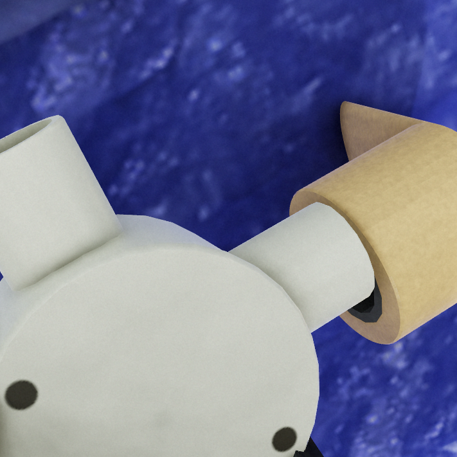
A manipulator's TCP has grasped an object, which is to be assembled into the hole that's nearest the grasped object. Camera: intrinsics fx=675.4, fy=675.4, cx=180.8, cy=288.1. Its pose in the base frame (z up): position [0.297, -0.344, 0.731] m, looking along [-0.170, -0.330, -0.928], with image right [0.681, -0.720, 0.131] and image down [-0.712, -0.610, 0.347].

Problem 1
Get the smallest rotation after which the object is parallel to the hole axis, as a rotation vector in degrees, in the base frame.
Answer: [0, 1, -1]
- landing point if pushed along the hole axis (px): (352, 242)

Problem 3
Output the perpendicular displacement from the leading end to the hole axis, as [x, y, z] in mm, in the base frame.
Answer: [-6.0, -8.3, -10.6]

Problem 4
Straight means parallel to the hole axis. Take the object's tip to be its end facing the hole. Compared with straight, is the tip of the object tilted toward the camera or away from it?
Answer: The tip is tilted 2° toward the camera.

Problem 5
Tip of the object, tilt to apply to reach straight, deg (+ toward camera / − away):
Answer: -2°

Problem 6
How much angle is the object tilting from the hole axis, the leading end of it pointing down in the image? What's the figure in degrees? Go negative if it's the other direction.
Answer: 0

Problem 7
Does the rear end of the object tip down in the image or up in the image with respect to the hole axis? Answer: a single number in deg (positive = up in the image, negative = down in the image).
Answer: 0

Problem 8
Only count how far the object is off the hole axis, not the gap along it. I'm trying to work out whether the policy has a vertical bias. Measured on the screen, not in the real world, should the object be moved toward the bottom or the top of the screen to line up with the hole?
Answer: Bottom

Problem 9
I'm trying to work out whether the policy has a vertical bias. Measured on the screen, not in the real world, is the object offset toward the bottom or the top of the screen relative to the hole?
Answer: Top
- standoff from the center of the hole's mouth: 3.1 mm

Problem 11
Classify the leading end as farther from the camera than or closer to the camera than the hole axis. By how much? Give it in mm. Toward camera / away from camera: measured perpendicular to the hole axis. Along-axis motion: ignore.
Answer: closer, 14.2 mm

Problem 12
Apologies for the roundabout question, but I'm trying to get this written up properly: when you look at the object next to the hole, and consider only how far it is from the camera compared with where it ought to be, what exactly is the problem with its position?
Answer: It's too close to the camera
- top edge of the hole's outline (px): (313, 224)

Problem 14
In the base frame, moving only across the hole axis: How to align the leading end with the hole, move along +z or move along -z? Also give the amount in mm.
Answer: -z, 10.6 mm
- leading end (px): (341, 248)
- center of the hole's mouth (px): (340, 268)

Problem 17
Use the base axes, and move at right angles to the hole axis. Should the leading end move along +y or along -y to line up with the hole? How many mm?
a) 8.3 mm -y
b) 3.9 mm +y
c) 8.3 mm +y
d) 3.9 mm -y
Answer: a
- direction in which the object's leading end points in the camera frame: [0.85, -0.50, 0.14]
